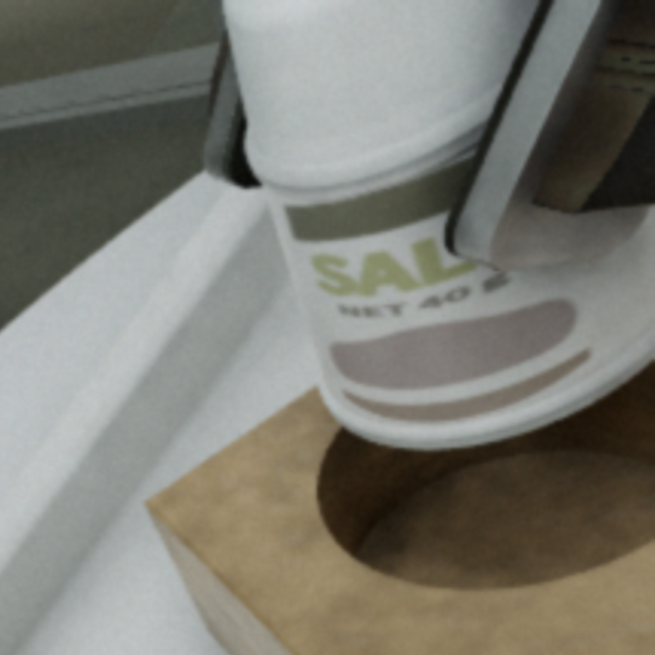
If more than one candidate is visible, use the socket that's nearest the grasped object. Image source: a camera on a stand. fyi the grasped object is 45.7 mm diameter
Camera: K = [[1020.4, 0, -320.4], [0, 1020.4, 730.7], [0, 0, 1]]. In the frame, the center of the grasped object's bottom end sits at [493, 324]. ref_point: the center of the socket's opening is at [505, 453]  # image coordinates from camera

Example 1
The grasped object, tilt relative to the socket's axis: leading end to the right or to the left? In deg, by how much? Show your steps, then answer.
Leading end at [493, 324]
50 mm back along its center line: [402, 46]
If it were straight, that would be at [457, 20]
The difference has a component of 60.4 px to the left
At about 11.09 px/mm, that's 60.4 / 11.09 = 5.4 mm
Its tail end leans asin(5.4 / 50) = 6° that way, so its leading end points to the right
=> 6 degrees right

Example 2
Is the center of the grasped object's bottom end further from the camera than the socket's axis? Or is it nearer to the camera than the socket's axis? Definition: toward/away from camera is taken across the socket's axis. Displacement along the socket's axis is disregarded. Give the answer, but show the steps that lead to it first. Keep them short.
Leading end at [493, 324], socket at [505, 453]
Gap along the axis ≈ 12.7 mm
Pushed straight in, it lands at [499, 382]
Its miss has a component of 70.7 px further from the camera
Scale that way ≈ 4.86 px/mm
Offset = 70.7 / 4.86 = 14.5 mm
=> Further
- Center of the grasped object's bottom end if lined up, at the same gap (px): [498, 397]
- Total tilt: 6 degrees
